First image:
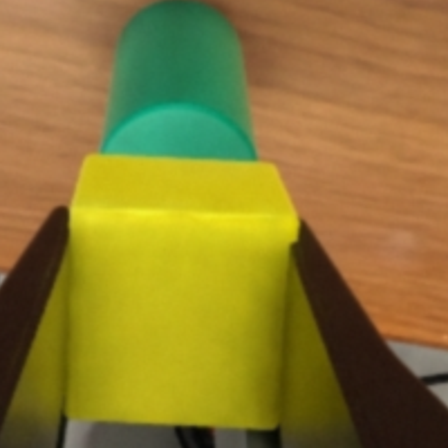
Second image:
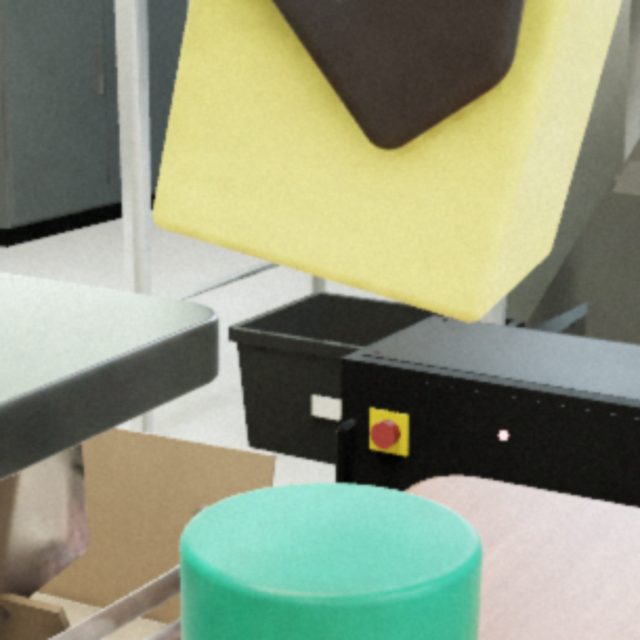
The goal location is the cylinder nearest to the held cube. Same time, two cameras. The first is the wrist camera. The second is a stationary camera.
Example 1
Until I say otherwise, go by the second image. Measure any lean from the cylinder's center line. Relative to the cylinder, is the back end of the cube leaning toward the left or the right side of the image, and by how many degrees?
Toward the right side, 11 degrees

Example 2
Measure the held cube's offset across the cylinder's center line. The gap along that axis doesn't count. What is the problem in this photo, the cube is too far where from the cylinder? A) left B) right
B

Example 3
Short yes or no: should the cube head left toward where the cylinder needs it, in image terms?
Yes

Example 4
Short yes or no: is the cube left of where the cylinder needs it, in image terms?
No

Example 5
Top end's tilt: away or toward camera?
toward
